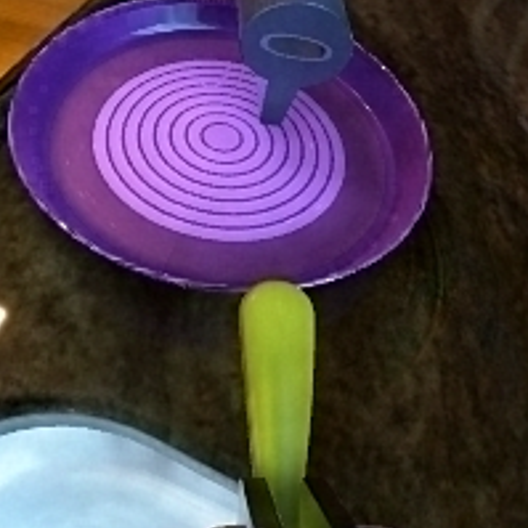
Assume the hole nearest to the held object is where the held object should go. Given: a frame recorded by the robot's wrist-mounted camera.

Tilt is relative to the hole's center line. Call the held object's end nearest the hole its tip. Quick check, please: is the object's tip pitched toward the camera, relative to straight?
Yes
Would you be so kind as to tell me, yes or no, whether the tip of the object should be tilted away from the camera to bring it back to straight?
Yes
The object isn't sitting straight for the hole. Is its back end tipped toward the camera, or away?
Away
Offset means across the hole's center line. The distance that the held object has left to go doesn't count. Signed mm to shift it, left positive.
-13.6 mm
